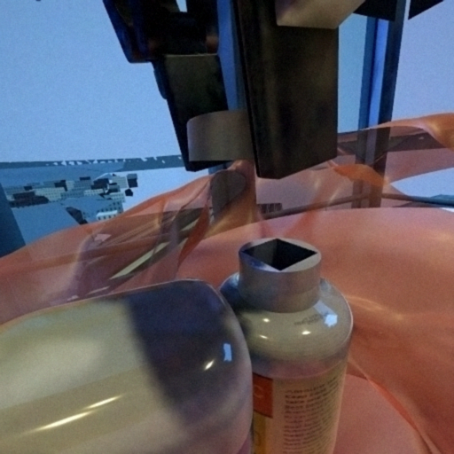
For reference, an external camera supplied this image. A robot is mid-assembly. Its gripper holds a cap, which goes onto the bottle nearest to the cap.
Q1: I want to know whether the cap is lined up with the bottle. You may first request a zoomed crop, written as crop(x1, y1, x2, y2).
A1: crop(140, 60, 410, 330)
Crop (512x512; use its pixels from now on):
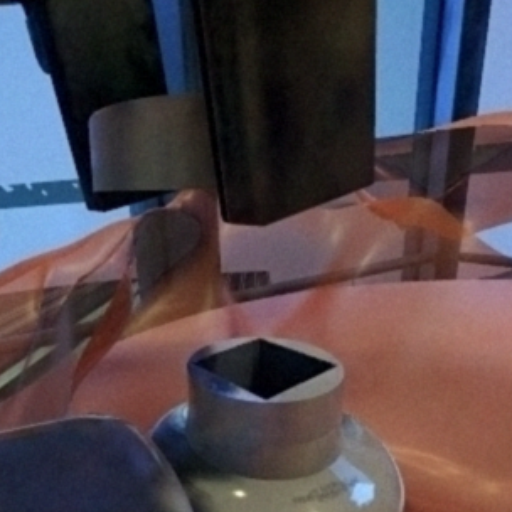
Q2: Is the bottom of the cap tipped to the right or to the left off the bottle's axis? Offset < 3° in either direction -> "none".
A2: none
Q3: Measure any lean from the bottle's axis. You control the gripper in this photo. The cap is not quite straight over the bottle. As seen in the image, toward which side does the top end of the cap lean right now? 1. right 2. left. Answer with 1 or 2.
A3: 1
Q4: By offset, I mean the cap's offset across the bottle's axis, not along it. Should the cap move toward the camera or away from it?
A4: away
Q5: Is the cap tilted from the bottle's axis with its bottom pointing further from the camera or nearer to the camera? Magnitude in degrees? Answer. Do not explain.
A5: 1° nearer
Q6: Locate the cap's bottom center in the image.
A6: (207, 188)
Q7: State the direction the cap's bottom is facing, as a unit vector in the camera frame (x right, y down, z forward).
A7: [0.02, 0.95, 0.30]
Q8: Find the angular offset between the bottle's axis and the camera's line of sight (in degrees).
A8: 65
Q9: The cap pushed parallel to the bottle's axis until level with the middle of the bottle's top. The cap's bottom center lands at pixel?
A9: (212, 371)
